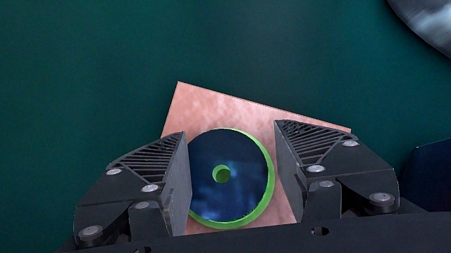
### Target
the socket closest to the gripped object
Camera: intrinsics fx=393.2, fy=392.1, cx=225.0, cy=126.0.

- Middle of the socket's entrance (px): (224, 177)
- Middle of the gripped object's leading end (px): (224, 177)
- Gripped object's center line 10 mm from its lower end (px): (222, 174)
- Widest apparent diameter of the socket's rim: 90 px
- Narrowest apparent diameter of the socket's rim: 89 px
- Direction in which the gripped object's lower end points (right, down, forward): [0.08, 0.23, 0.97]
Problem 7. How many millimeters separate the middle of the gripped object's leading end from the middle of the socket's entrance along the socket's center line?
Can't tell exactly from nearly end-on: about 0 to 18 mm. A side view would settle it.
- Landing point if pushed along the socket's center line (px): (223, 177)
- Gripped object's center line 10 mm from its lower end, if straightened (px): (225, 176)
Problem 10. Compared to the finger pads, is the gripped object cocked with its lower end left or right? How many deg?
Right, 2 degrees
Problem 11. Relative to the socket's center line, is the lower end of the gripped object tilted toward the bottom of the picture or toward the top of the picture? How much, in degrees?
Down, 3 degrees
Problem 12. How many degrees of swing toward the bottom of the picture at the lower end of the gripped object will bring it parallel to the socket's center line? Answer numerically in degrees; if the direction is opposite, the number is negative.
-3
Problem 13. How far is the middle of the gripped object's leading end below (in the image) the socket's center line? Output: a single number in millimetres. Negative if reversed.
0.1
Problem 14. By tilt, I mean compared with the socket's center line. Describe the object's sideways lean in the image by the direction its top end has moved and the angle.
Left, 7°
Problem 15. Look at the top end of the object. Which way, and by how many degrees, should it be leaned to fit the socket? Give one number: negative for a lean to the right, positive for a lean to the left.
-7°
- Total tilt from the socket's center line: 8 degrees
